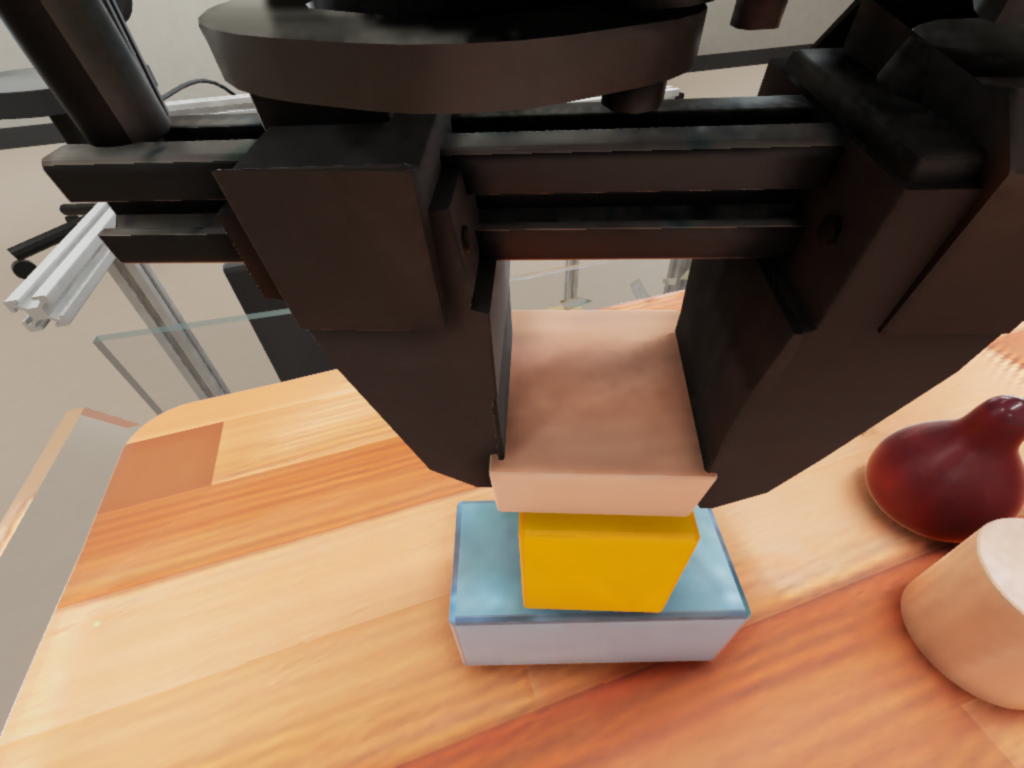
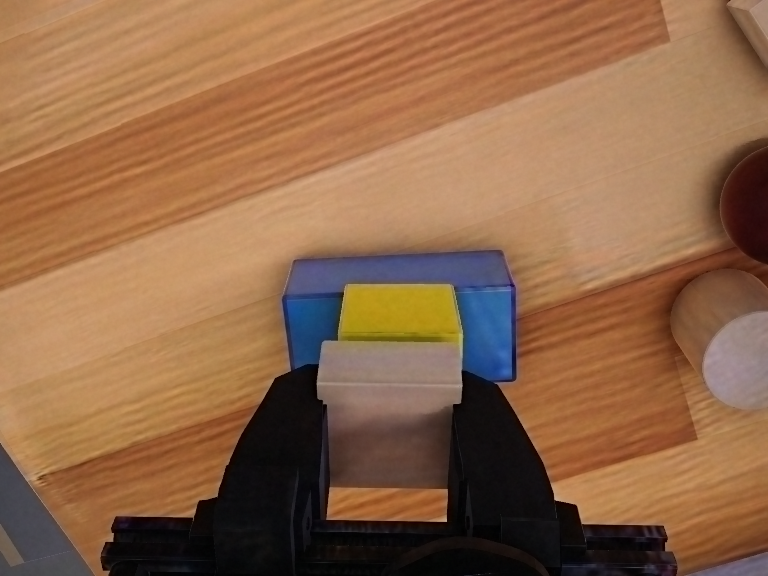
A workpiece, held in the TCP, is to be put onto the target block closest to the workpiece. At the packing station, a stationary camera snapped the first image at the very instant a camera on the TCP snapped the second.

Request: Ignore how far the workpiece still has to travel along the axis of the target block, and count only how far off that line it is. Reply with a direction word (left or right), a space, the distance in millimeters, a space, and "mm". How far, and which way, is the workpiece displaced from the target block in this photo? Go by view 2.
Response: left 2.4 mm
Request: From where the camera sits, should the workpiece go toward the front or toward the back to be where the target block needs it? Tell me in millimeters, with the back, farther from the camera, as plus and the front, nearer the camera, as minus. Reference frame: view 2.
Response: +2.2 mm
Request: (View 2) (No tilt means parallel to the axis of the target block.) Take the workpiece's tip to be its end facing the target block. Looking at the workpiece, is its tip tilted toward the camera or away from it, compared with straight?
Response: toward
